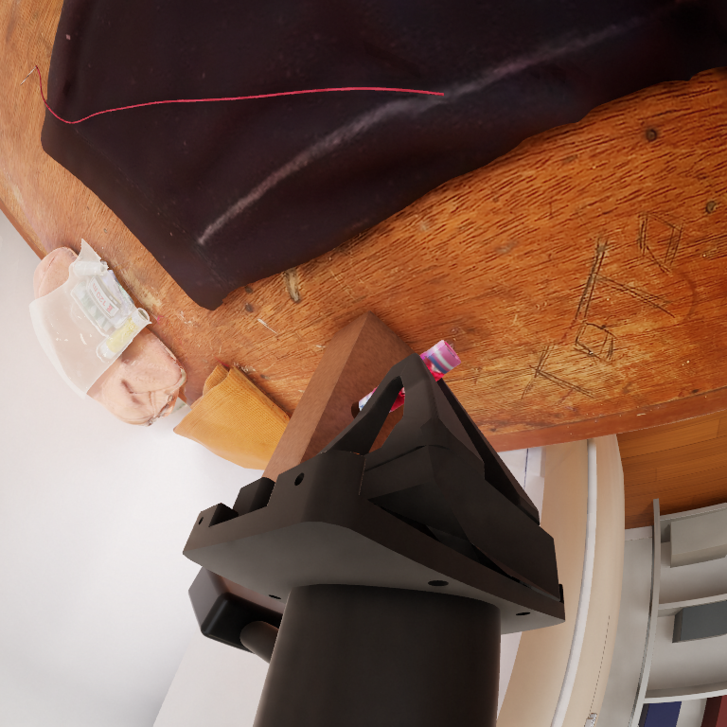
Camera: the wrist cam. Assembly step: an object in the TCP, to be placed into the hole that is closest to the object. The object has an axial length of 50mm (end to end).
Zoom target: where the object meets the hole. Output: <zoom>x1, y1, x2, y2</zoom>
<zoom>310, 300, 470, 460</zoom>
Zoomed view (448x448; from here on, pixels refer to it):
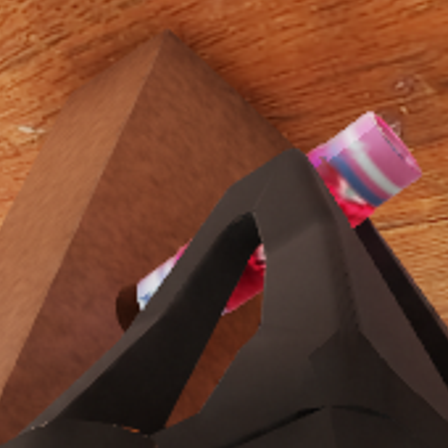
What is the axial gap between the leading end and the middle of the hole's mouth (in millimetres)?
4.1 mm
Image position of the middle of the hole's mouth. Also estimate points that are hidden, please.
[150, 319]
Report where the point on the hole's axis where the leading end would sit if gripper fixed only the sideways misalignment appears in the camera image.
[165, 313]
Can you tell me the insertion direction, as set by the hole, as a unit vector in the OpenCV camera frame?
[-0.63, 0.33, 0.71]
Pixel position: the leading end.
[161, 311]
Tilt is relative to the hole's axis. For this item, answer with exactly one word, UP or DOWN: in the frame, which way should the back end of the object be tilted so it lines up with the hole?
DOWN
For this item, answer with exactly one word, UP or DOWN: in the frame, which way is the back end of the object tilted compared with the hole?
UP
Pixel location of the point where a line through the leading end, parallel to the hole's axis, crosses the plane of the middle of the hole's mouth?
[146, 316]
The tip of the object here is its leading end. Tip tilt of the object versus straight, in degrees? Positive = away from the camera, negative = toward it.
-16°
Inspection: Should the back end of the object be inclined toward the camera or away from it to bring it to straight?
The back end should be inclined 16° toward the camera.
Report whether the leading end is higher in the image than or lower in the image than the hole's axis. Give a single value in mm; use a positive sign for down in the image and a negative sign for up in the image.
-0.6
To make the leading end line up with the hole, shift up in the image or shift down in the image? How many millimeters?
down, 0.6 mm
